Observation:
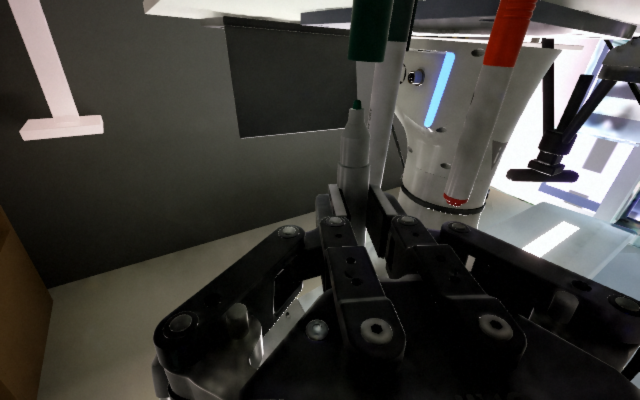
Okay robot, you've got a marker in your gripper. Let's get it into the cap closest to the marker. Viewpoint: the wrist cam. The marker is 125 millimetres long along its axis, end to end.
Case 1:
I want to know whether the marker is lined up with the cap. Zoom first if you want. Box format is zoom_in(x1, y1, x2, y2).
zoom_in(300, 30, 420, 150)
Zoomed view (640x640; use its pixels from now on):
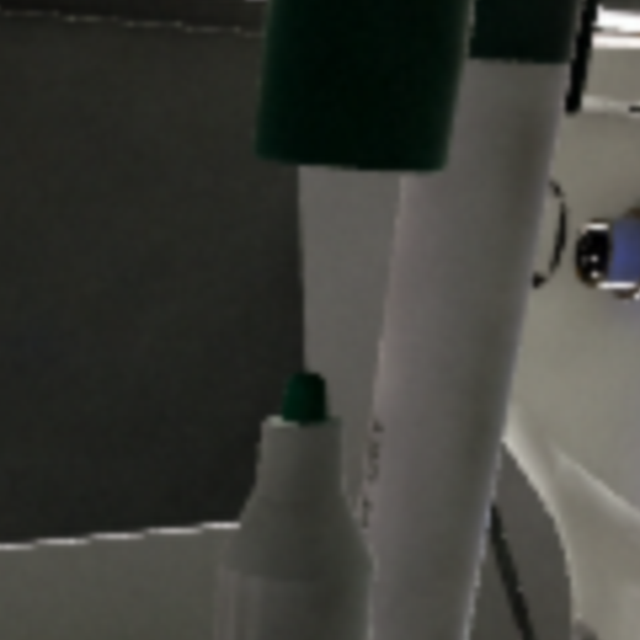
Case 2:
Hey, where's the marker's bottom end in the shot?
(306, 371)
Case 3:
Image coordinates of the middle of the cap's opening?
(348, 163)
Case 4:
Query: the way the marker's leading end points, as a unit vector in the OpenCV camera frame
[-0.01, -0.89, -0.46]
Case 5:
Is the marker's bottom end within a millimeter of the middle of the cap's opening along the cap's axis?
No
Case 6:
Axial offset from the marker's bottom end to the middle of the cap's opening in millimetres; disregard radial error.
16 mm
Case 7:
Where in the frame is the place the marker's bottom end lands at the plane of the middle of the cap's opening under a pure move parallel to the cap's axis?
(329, 163)
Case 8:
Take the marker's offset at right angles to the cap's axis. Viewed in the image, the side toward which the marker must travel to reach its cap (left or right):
Right
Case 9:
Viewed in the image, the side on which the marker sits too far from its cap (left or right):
Left
